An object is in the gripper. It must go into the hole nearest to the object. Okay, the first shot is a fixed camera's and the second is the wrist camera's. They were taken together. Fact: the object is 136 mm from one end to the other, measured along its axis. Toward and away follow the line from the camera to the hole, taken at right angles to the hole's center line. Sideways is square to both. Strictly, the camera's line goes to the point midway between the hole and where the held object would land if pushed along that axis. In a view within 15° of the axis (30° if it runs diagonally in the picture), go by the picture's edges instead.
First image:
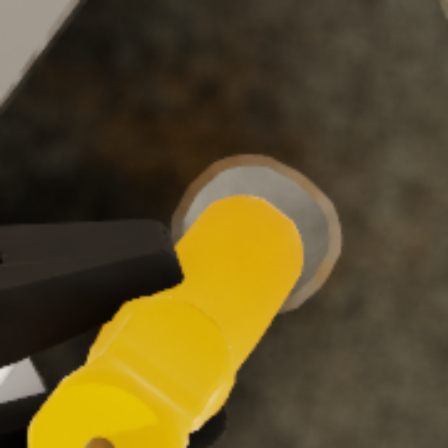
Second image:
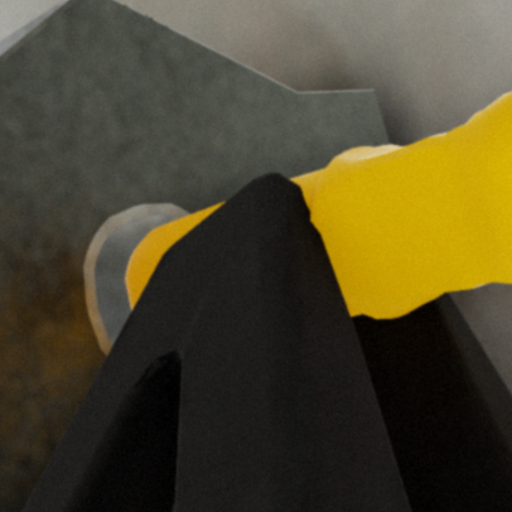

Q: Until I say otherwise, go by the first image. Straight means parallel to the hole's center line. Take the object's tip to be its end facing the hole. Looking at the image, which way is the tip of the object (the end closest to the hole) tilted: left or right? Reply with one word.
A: right
